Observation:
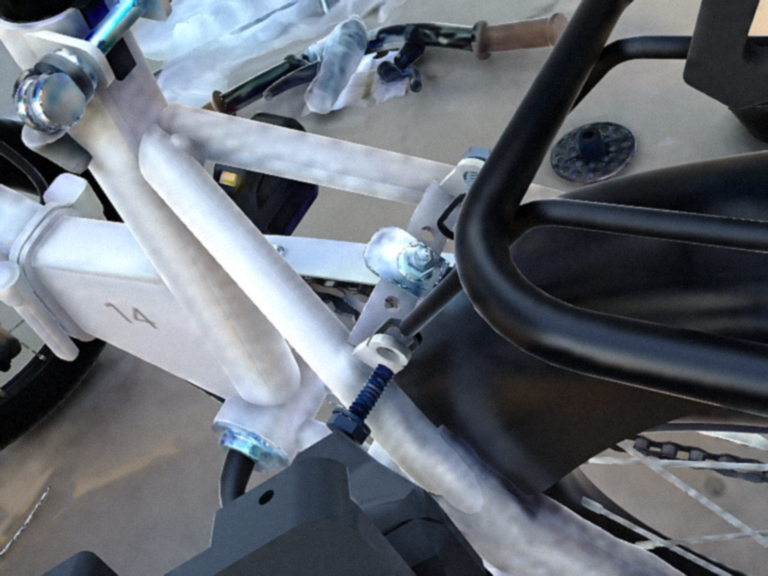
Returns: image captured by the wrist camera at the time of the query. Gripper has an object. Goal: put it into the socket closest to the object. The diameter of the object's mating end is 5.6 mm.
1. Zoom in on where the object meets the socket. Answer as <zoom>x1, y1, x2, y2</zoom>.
<zoom>300, 340, 430, 470</zoom>
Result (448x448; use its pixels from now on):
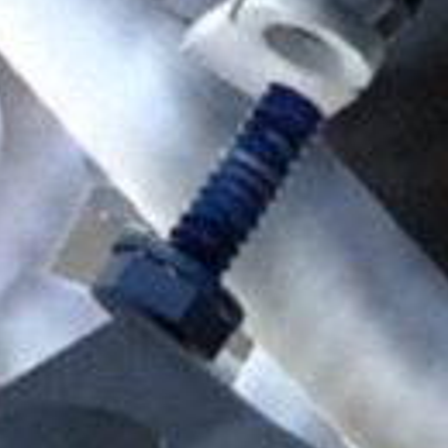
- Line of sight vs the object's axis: 71°
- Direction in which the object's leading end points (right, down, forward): [0.53, -0.75, 0.40]
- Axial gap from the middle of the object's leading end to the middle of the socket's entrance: 3.7 mm
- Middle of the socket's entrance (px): [303, 49]
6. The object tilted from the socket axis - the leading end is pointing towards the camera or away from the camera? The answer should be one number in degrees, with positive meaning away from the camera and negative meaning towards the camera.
-5
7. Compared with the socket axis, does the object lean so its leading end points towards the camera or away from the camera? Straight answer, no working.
Towards
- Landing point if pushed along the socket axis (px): [315, 65]
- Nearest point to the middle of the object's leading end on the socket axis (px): [283, 87]
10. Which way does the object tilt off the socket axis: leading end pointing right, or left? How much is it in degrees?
Right, 7°
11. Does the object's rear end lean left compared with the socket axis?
Yes
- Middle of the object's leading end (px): [296, 103]
